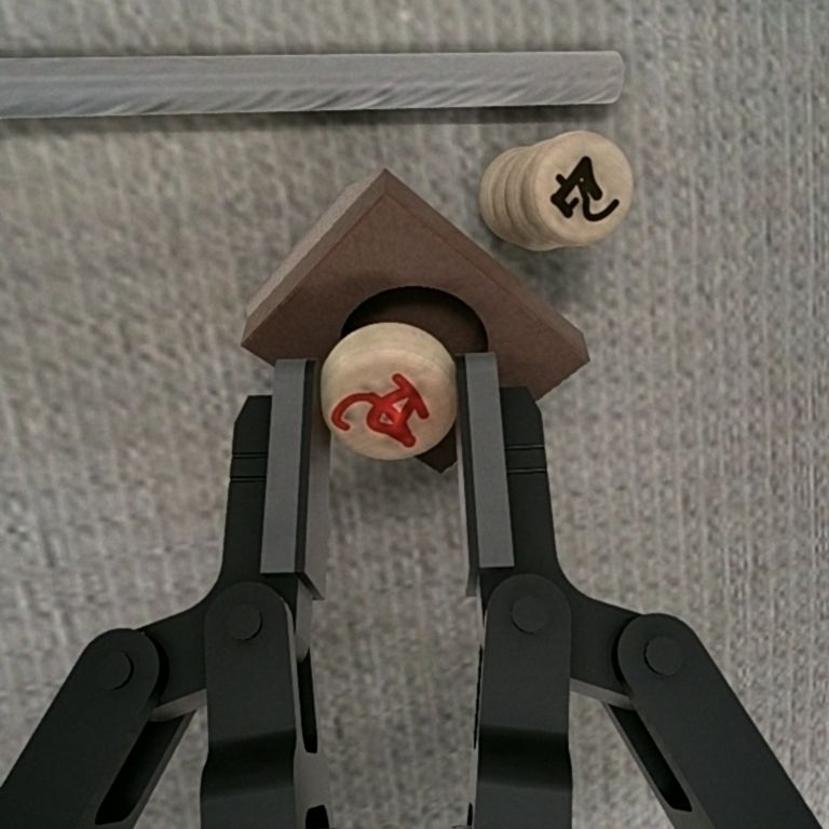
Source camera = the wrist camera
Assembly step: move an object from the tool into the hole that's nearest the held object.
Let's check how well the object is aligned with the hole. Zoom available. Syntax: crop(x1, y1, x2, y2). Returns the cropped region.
crop(130, 160, 530, 560)
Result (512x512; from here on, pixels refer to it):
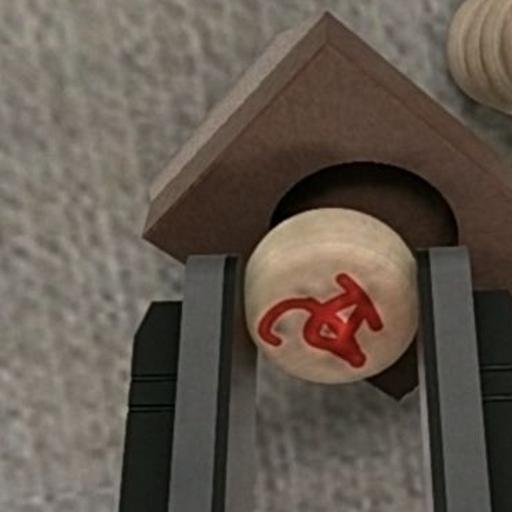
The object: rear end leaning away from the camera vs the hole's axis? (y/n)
No
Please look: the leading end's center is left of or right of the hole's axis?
Left
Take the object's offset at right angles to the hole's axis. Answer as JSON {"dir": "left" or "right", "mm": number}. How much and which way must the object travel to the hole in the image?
{"dir": "right", "mm": 4.4}
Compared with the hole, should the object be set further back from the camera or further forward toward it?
Further back
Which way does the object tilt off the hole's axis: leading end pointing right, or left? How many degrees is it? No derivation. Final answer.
0 degrees
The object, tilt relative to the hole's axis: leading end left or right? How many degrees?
0 degrees
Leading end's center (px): (333, 275)
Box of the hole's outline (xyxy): [268, 162, 458, 314]
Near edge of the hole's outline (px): (365, 161)
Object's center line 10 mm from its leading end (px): (332, 316)
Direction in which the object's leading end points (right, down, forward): [0.00, -0.60, 0.80]
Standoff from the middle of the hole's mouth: 15.5 mm
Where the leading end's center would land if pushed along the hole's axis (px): (335, 212)
